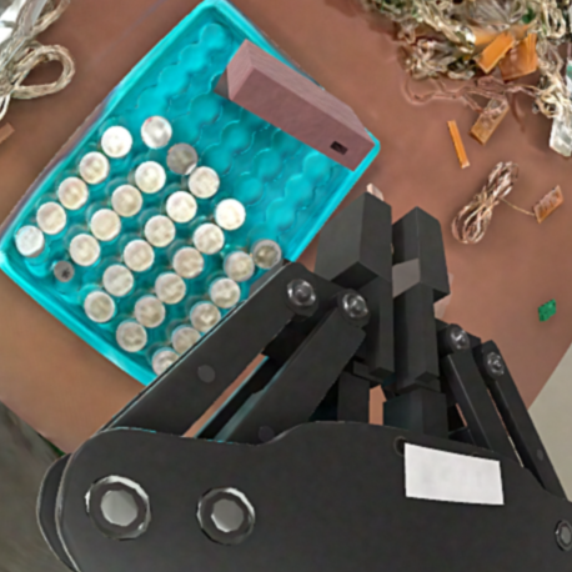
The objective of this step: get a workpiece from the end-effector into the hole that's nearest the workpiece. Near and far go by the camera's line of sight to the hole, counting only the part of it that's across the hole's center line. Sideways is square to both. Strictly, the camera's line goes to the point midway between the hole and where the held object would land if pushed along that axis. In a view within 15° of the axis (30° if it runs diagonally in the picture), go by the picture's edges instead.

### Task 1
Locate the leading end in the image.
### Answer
[374, 189]

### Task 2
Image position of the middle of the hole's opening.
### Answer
[339, 148]

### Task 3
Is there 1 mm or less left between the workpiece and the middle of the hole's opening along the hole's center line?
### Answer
no

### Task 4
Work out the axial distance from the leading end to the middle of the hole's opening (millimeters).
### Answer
20.0

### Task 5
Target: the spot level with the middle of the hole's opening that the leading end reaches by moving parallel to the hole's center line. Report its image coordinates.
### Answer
[352, 150]

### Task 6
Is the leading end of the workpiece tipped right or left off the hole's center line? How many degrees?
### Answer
Can't tell exactly from this view: probably between 7° right and 43° right. A closer look or another angle would help.

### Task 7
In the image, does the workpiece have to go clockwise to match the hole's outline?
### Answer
No.

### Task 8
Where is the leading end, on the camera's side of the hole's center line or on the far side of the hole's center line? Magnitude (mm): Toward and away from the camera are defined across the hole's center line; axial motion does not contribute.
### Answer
2.7 mm to the far side

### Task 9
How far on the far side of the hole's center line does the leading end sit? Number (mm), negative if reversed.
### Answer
+2.7
